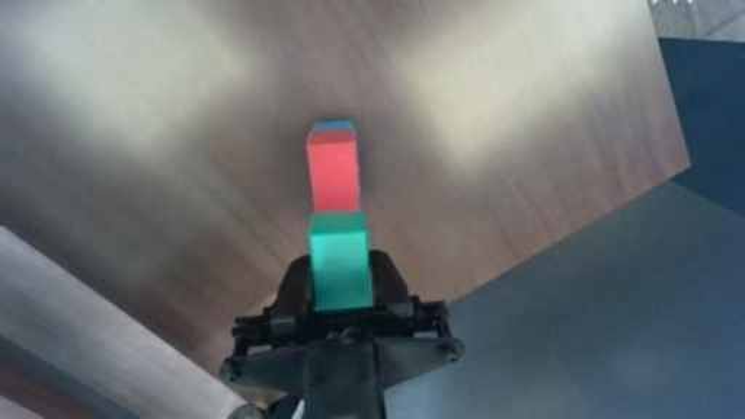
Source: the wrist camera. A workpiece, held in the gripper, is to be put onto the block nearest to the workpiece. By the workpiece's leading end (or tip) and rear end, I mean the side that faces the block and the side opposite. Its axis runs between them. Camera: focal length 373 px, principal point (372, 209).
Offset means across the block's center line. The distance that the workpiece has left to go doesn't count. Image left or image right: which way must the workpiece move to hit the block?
Image left
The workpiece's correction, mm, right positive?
-3.3 mm
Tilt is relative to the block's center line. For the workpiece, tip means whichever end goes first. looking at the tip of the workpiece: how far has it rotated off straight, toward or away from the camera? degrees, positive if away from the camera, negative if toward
+4.7°
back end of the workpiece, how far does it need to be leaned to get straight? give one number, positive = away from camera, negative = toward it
+4.7°
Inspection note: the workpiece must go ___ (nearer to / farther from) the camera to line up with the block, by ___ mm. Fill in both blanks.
Nearer to, 32.5 mm
